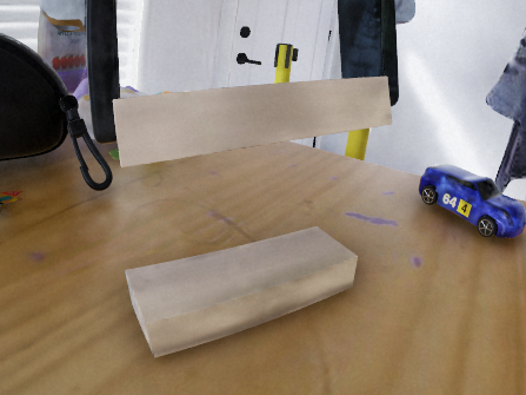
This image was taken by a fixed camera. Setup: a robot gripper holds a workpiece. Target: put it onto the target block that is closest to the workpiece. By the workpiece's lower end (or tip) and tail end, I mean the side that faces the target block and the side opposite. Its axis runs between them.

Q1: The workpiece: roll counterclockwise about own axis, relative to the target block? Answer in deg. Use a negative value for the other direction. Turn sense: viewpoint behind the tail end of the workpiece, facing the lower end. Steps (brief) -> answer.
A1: Across its lower end, its midline runs from [121, 163] to [368, 124]
Matched to the target block, that would run from [122, 164] to [359, 124]
So it's rolled about 7° clockwise
Final answer: -7
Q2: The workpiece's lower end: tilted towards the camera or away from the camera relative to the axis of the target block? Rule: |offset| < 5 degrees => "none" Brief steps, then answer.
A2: If it were straight, the workpiece would be seen about 73° from end-on
It's seen about 85° from end-on
Its tail end leans 85 - 73 = 12° away from the camera, so its lower end points towards the camera
Final answer: towards
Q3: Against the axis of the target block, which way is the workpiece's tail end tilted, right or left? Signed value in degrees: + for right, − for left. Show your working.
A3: Lower end at [259, 141]
10 mm back along its center line: [255, 104]
If it were straight, that would be at [262, 105]
The difference has a component of 7.5 px left
At about 3.67 px/mm, that's 7.5 / 3.67 = 2.0 mm
Its tail end leans asin(2.0 / 10) = 12° that way, so its lower end points right
Final answer: -12
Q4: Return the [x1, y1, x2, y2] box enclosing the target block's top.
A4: [123, 225, 359, 324]
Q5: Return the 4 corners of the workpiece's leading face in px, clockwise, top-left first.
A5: [122, 159], [347, 124], [392, 124], [121, 168]
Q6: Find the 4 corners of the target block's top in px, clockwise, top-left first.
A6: [123, 269], [317, 225], [359, 256], [144, 324]
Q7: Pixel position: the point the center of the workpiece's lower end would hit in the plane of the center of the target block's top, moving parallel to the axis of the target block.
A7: [253, 267]
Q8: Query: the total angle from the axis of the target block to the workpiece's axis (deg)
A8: 17
